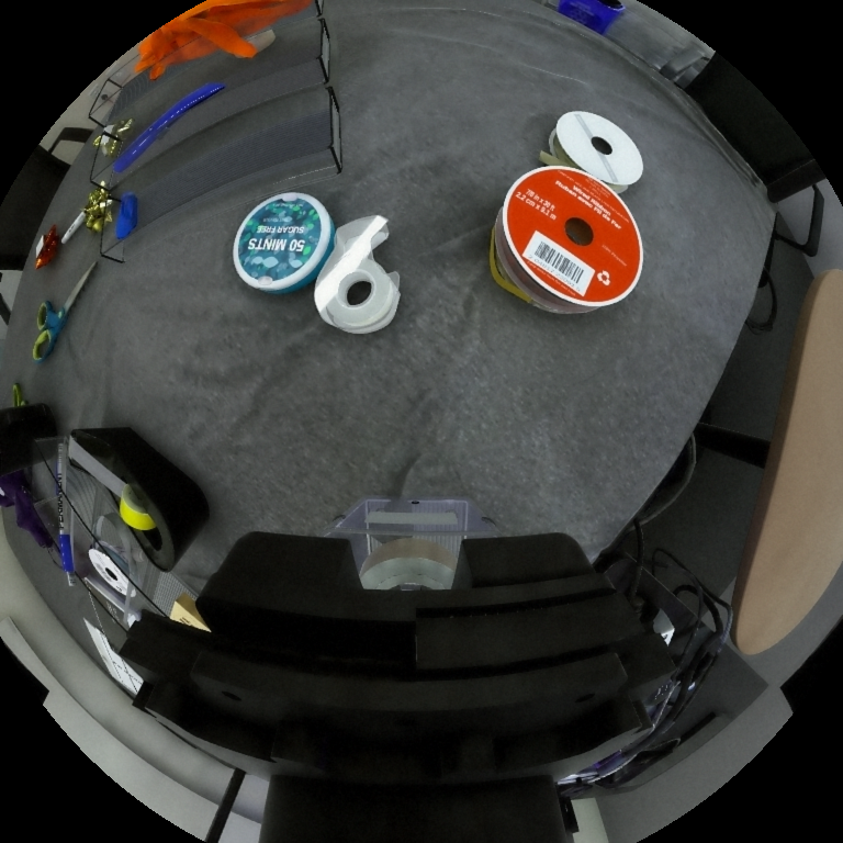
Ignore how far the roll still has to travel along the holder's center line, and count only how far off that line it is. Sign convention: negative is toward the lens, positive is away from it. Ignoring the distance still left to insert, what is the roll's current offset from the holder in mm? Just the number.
-25.0
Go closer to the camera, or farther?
Farther.
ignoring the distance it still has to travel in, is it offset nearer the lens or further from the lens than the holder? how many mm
nearer the lens, 25.0 mm
